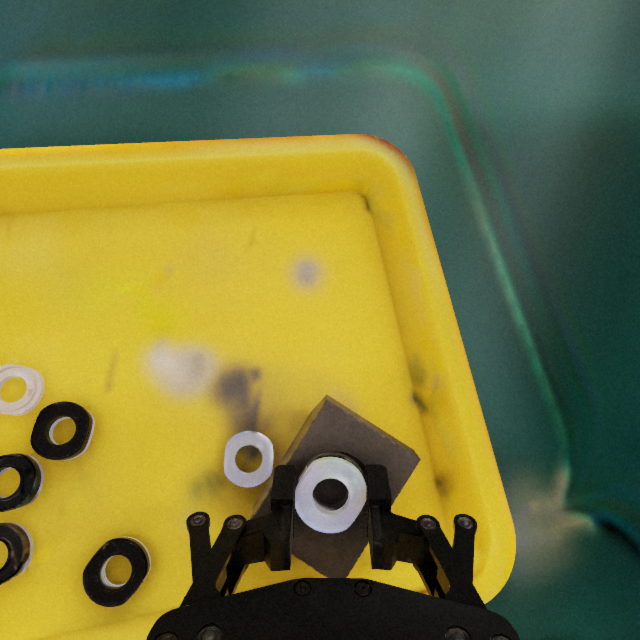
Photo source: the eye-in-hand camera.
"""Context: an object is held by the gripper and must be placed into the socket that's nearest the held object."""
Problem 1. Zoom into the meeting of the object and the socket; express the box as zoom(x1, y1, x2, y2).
zoom(260, 400, 430, 570)
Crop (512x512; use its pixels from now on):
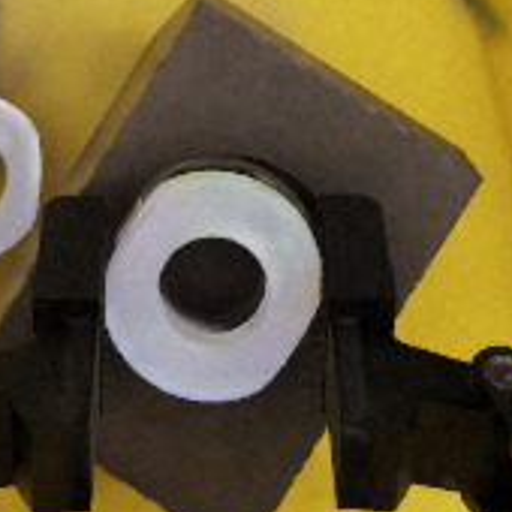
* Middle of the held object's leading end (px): [211, 260]
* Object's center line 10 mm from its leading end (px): [212, 292]
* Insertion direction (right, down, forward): [0.01, 0.03, 1.00]
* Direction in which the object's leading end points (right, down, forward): [0.00, -0.03, 1.00]
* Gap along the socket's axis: 8.6 mm
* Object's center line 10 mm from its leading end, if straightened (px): [212, 287]
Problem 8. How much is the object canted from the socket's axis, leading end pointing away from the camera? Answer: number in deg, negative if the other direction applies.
-3
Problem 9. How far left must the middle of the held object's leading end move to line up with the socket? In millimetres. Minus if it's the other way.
-2.0
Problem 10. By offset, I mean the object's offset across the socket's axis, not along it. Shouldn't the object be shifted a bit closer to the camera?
No
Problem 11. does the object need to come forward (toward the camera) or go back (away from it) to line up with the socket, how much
back, 4.0 mm
